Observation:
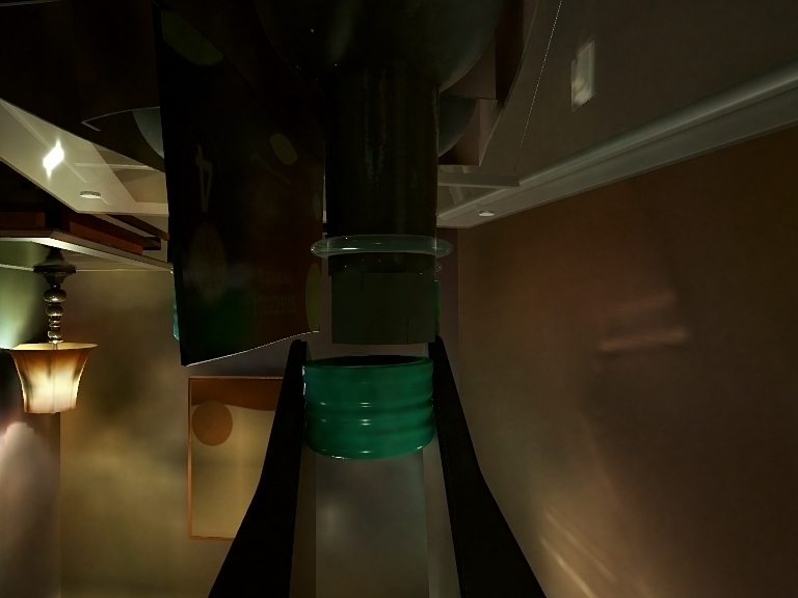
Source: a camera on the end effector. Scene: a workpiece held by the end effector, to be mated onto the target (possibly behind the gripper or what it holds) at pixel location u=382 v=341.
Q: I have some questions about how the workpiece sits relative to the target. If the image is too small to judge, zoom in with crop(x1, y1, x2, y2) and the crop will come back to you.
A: crop(240, 260, 500, 520)
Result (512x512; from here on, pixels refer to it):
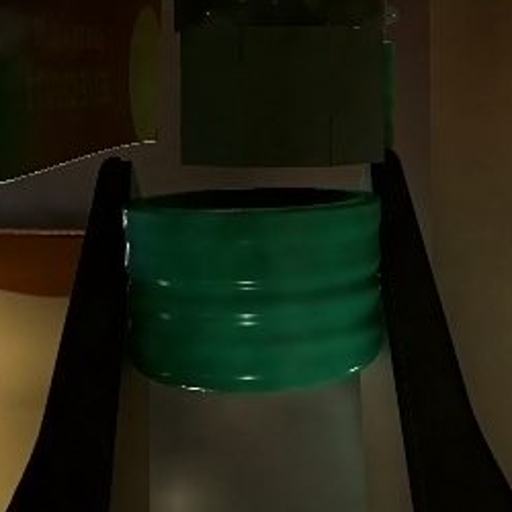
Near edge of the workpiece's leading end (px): (250, 211)
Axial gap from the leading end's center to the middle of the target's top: 3.9 mm
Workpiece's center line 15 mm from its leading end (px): (255, 348)
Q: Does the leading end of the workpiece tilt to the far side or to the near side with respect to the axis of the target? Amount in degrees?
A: 0°
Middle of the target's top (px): (281, 160)
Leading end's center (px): (252, 197)
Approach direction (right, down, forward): [-0.01, -1.00, 0.01]
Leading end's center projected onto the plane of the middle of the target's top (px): (251, 158)
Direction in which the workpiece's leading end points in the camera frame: [-0.03, -1.00, 0.02]
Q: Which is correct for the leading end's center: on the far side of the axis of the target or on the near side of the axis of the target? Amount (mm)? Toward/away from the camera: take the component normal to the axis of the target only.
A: Hard to tell from this view: somewhere between 4.0 mm to the near side and 9.0 mm to the far side. A closer look or another angle would help.
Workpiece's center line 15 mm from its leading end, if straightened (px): (253, 348)
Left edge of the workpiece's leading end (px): (122, 201)
